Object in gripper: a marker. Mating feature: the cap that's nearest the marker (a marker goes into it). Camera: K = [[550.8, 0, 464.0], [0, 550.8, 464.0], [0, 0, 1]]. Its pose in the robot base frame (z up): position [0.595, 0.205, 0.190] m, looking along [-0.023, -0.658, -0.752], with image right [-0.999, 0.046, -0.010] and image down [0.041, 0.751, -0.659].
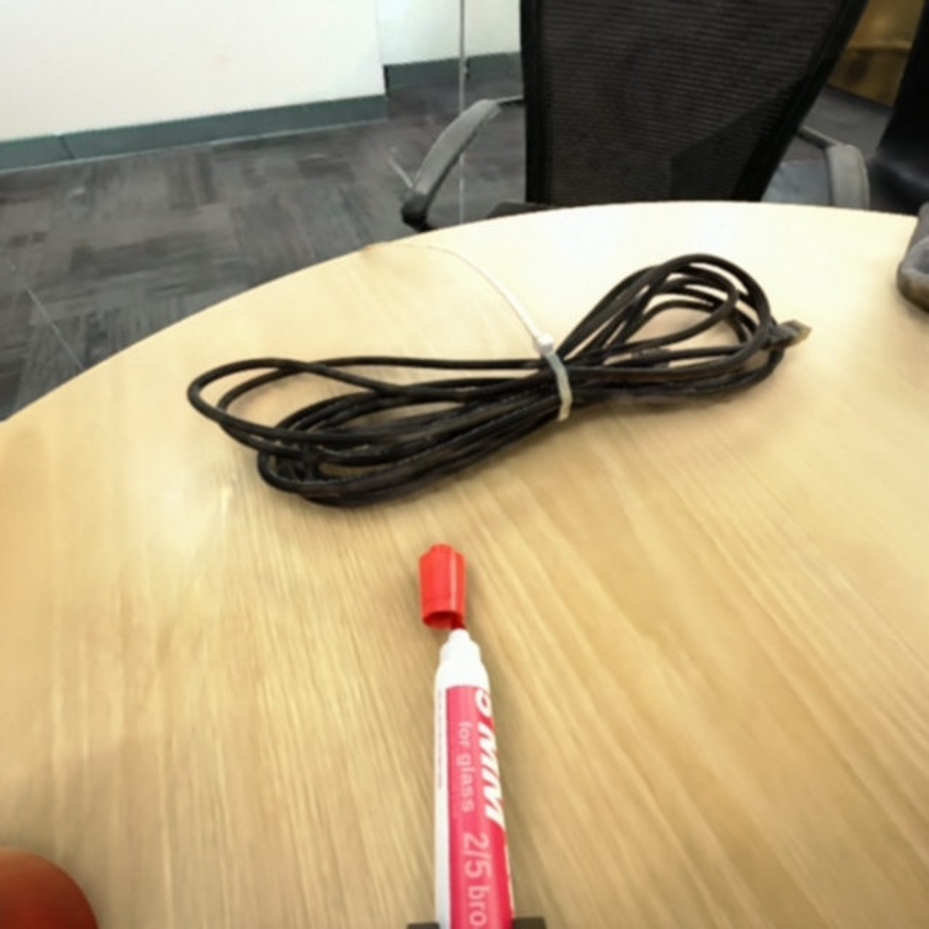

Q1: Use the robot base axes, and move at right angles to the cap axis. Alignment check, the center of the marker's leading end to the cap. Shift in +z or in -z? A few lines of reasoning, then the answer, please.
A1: Move right ≈ -4.7 mm, along [-1.00, 0.00, -0.02]
Move away from the camera ≈ 3.2 mm, along [0.02, 0.00, -1.00]
z: -4.7 × -0.02 + 3.2 × -1.0 = -3.1 mm
So: -z
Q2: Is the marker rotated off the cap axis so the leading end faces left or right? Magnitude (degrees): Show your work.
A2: Leading end at (456, 620)
50 mm back along its center line: (463, 765)
If it were straight, that would be at (462, 784)
The difference has a component of 1.1 px right
At about 3.62 px/mm, that's 1.1 / 3.62 = 0.3 mm
Its back end leans asin(0.3 / 50) = 0° that way
So: 0°
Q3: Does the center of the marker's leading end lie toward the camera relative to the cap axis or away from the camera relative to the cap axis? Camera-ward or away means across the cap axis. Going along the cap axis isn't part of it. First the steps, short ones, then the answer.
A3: Leading end at (456, 620), cap at (442, 619)
Gap along the axis ≈ 1.9 mm
Pushed straight in, it lands at (456, 614)
Its miss has a component of 4.1 px toward the camera
Scale that way ≈ 1.3 px/mm
Offset = 4.1 / 1.3 = 3.2 mm
So: Toward
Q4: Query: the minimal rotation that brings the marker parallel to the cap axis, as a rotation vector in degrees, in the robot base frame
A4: [-16, 0, -1]
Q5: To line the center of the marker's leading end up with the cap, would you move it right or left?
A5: Left
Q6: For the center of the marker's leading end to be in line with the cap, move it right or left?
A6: Left
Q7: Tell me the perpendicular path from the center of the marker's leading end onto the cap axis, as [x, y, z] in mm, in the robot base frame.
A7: [4.7, 0.0, -3.1]
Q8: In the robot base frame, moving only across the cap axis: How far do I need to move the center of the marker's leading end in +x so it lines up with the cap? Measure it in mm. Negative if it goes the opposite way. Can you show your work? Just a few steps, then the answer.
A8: Move right ≈ -4.7 mm, along [-1.00, 0.00, -0.02]
Move away from the camera ≈ 3.2 mm, along [0.02, 0.00, -1.00]
x: -4.7 × -1.0 + 3.2 × 0.02 = 4.8 mm
So: 4.8
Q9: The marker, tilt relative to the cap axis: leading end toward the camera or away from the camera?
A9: Away
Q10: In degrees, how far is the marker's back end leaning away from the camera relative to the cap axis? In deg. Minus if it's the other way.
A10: -16
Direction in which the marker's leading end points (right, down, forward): [-0.05, -0.54, 0.84]
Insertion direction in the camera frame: [-0.05, -0.75, 0.66]
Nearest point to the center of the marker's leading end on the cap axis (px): (442, 624)
